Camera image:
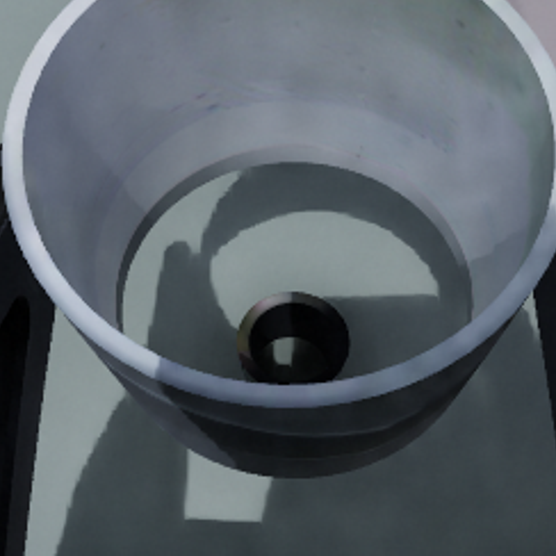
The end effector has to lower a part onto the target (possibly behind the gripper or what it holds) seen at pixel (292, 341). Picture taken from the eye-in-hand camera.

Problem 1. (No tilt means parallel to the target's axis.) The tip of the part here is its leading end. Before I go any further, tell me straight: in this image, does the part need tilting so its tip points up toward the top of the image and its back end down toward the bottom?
Yes
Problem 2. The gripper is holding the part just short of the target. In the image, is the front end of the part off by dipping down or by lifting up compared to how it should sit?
down
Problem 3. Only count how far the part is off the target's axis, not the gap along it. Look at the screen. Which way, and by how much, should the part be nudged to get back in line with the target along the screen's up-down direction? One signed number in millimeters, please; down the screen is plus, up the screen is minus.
+2.9 mm
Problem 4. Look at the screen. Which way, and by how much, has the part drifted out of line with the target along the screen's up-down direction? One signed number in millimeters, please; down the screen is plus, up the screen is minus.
-2.9 mm
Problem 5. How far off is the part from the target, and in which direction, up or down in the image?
2.9 mm up
